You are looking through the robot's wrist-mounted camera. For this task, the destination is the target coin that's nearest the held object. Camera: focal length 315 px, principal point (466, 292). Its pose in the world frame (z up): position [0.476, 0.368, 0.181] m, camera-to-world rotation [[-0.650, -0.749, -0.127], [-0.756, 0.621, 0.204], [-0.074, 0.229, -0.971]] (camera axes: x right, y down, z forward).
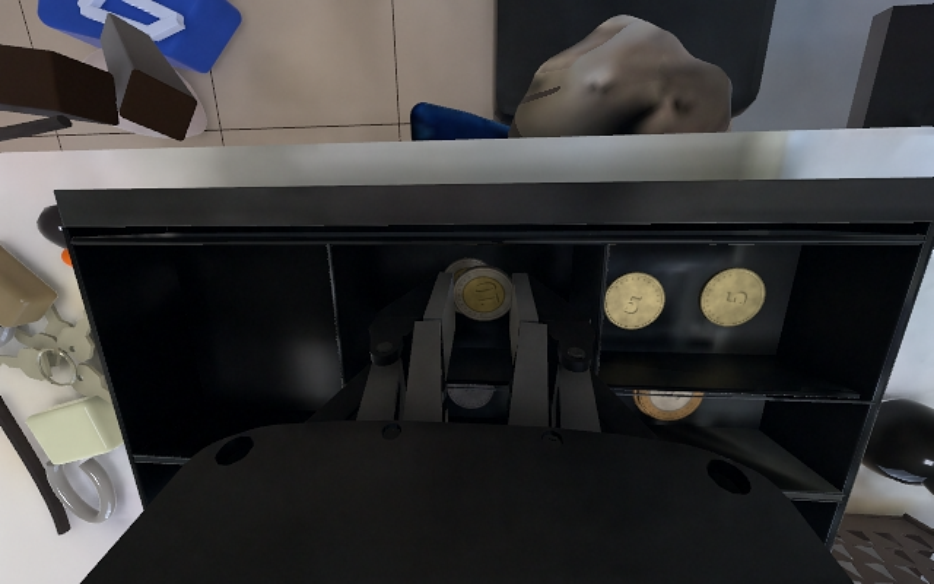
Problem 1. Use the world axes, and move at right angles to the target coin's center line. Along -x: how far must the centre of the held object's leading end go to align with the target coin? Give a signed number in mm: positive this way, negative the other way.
-4.9
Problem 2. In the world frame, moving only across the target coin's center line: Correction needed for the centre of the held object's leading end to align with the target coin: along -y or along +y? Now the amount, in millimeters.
+y, 5.1 mm
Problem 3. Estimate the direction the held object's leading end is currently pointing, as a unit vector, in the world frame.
[0.24, -0.20, -0.95]
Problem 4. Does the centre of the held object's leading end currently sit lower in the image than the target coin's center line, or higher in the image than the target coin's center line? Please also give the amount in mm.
Lower, 0.4 mm
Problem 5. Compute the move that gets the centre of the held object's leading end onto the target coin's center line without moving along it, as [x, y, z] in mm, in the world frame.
[4.9, 5.1, 0.0]
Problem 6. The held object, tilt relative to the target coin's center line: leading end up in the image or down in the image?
Up
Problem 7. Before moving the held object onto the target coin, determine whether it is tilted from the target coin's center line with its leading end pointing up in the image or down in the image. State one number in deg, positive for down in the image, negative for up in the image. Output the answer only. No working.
-18
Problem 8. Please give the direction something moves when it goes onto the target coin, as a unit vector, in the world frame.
[0.00, 0.00, -1.00]
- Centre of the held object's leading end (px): (483, 293)
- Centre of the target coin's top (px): (468, 287)
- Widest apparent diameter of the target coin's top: 58 px
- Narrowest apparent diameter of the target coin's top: 56 px
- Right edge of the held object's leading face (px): (515, 293)
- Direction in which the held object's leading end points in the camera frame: [0.06, -0.52, 0.85]
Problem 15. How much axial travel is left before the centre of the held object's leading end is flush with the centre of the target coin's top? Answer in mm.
Hard to tell from nearly end-on: roughly 0 to 14 mm. A look from the side would help.
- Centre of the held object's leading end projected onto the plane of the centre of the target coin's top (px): (484, 288)
